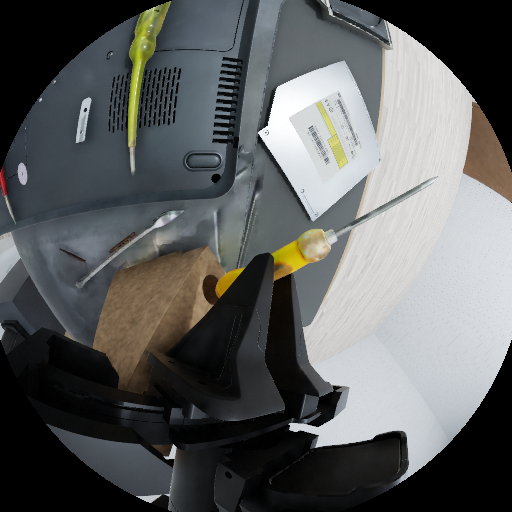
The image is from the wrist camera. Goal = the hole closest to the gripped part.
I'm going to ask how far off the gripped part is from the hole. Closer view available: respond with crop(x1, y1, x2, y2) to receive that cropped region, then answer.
crop(150, 210, 330, 390)
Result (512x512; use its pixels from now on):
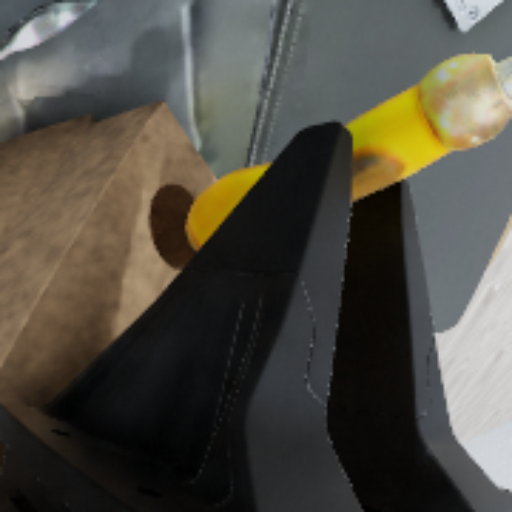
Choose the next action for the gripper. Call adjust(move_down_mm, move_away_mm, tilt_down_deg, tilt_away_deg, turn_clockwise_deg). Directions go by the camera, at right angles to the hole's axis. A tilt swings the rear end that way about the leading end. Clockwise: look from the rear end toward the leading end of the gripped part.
adjust(-3.2, -0.6, 13, 7, 0)
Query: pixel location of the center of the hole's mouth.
(179, 226)
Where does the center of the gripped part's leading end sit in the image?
(203, 235)
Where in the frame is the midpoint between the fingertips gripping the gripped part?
(349, 150)
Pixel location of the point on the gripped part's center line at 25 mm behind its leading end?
(276, 199)
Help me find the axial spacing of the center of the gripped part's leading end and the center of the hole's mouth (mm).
7
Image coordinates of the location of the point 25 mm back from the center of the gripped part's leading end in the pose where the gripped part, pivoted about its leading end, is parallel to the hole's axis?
(289, 222)
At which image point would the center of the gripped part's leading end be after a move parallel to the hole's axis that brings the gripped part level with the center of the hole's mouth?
(182, 238)
